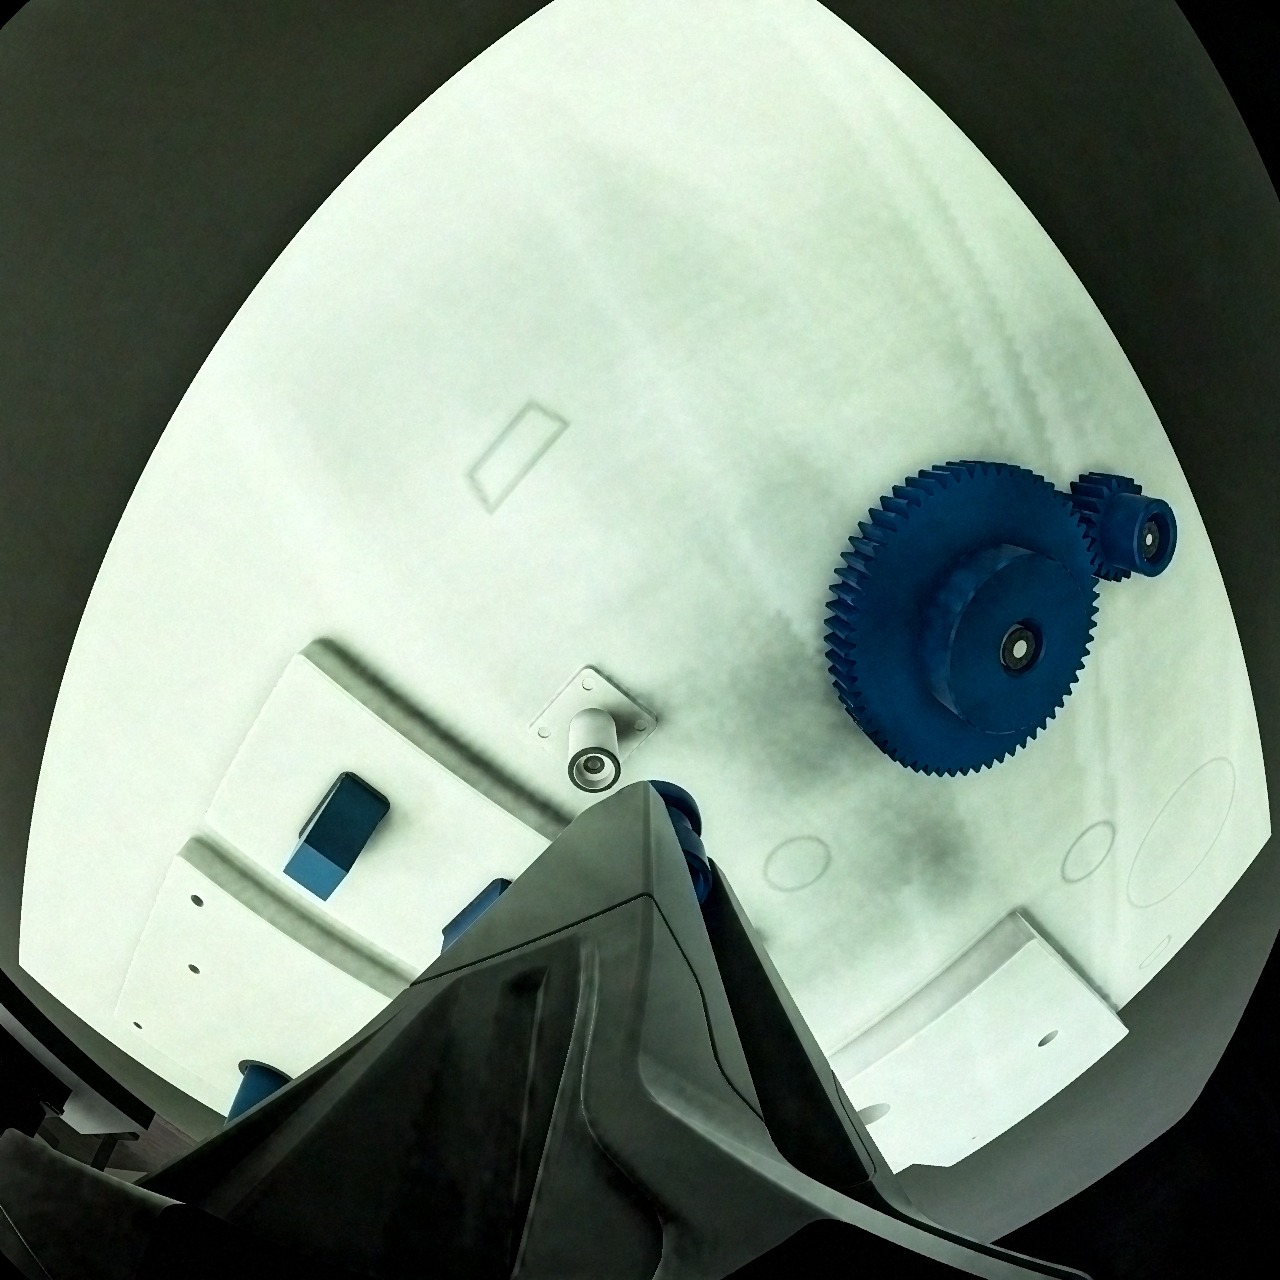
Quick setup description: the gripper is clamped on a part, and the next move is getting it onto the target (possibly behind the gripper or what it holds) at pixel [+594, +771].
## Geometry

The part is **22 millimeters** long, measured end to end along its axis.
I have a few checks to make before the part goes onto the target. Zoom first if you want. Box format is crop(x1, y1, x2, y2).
crop(550, 660, 830, 940)
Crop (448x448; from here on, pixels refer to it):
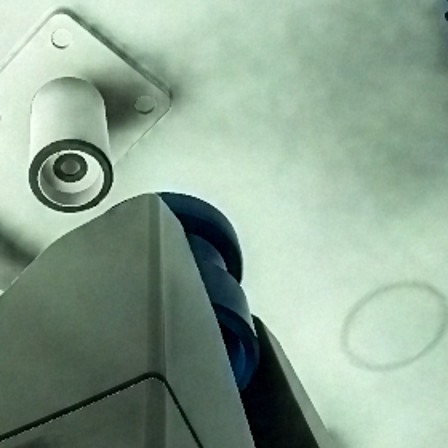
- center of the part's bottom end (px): (160, 255)
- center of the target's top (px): (70, 178)
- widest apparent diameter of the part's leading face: 160 px
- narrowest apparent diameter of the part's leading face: 127 px
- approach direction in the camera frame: [-0.09, -0.30, 0.95]
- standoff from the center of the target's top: 9.5 mm
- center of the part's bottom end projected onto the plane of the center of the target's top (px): (150, 202)

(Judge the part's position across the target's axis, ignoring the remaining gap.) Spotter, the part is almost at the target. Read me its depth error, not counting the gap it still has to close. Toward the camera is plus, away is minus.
-3.8 mm

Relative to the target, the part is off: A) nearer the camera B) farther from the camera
B
